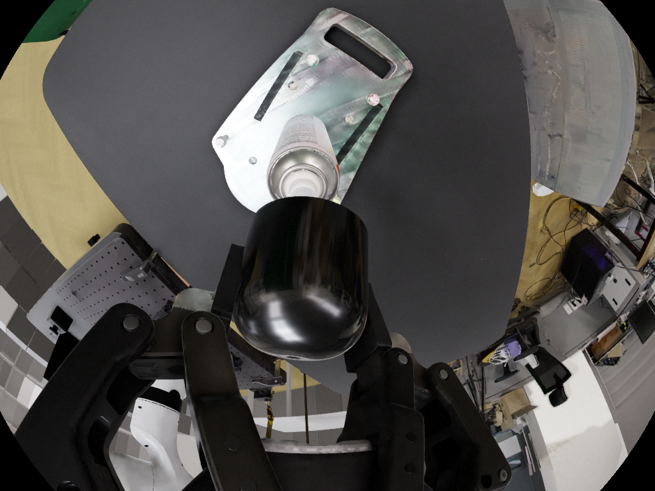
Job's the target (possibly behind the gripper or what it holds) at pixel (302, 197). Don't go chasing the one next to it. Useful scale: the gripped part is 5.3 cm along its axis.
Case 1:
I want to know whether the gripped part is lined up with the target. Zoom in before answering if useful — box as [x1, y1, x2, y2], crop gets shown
[200, 150, 420, 370]
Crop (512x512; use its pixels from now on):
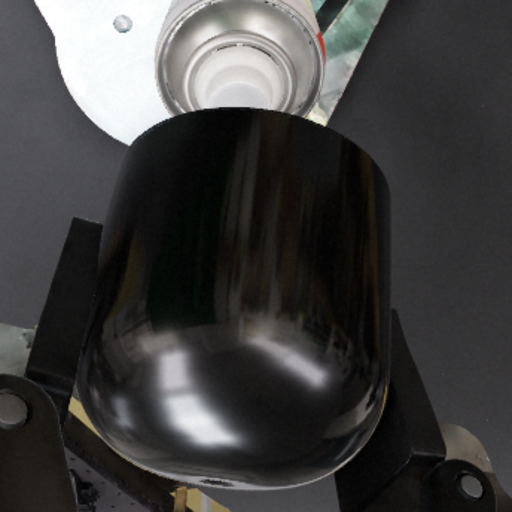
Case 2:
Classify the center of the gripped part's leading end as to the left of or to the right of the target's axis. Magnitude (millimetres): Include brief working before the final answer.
Leading end at (253, 202), target at (238, 111)
Gap along the axis ≈ 44.6 mm
Pushed straight on, it lands at (250, 98)
Its miss has a component of 11.5 px to the right
Scale that way ≈ 3.89 px/mm
Offset = 11.5 / 3.89 = 3.0 mm
So: 3.0 mm right
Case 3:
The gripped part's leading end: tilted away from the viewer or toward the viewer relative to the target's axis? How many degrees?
19° toward
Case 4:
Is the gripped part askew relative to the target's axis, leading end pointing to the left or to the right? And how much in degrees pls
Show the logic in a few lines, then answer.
Leading end at (253, 202)
50 mm back along its center line: (219, 465)
If it were straight, that would be at (262, 429)
The difference has a component of 46.2 px to the left
At about 6.96 px/mm, that's 46.2 / 6.96 = 6.6 mm
Its back end leans asin(6.6 / 50) = 8° that way, so its leading end points to the right
So: 8° right
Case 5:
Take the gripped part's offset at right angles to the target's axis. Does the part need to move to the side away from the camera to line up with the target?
Yes
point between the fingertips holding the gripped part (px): (224, 295)
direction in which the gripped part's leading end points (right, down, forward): [0.07, -0.83, 0.55]
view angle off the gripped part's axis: 55°
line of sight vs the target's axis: 28°
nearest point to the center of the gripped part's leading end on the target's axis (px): (238, 217)
